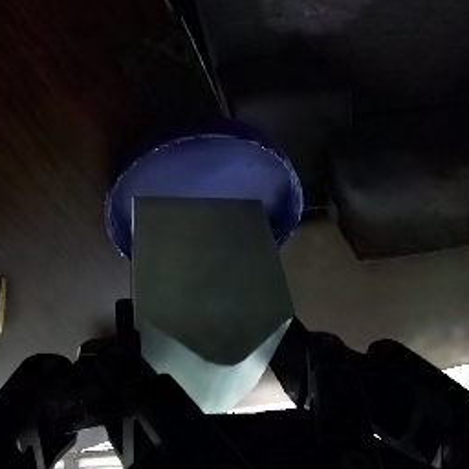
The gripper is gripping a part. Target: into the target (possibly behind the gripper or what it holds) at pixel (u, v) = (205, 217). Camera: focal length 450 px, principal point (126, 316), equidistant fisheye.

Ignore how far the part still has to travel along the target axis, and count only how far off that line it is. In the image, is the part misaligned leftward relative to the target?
Yes

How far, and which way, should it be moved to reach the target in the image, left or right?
8 mm right

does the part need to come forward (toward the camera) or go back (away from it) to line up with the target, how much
back, 7 mm

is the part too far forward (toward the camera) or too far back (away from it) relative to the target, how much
too far forward, 7 mm
